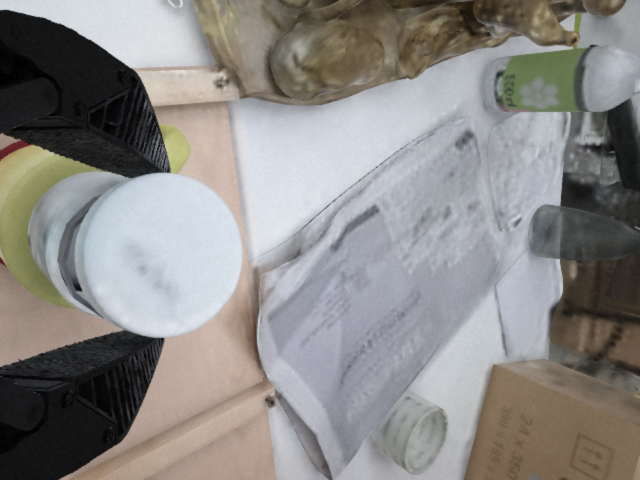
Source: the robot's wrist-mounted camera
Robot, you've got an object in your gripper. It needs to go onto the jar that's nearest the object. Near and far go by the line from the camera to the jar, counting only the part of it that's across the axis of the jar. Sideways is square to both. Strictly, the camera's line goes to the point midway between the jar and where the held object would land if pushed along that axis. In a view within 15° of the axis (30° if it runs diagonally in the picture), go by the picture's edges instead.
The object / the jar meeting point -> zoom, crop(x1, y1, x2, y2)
crop(0, 90, 290, 380)
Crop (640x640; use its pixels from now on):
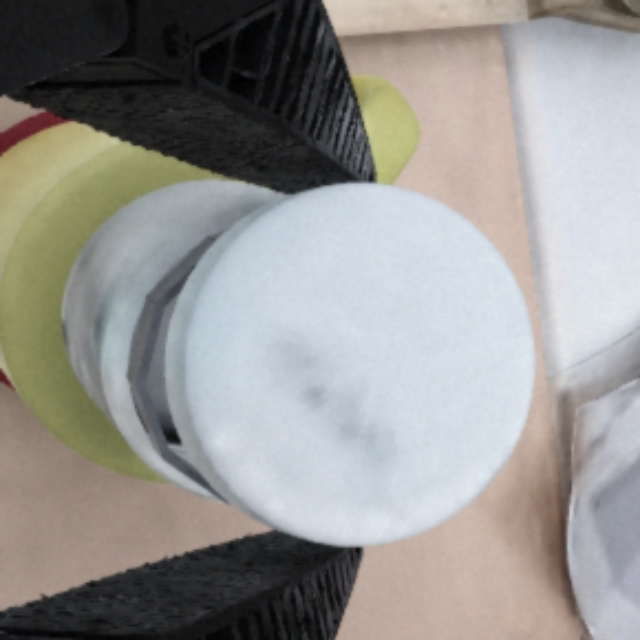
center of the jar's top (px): (302, 368)
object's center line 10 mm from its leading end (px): (381, 363)
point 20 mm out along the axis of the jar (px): (345, 395)
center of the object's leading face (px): (355, 363)
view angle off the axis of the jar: 23°
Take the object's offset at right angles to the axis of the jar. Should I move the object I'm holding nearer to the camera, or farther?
I should move it nearer.
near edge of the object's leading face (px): (193, 267)
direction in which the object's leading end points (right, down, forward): [-0.67, 0.01, 0.74]
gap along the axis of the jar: 14.3 mm
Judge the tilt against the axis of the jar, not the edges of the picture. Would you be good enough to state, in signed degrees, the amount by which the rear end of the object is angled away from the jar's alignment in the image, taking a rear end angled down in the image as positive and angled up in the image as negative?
-11°
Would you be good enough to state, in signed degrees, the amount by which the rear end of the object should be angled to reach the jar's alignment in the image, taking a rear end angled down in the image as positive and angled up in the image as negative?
+11°
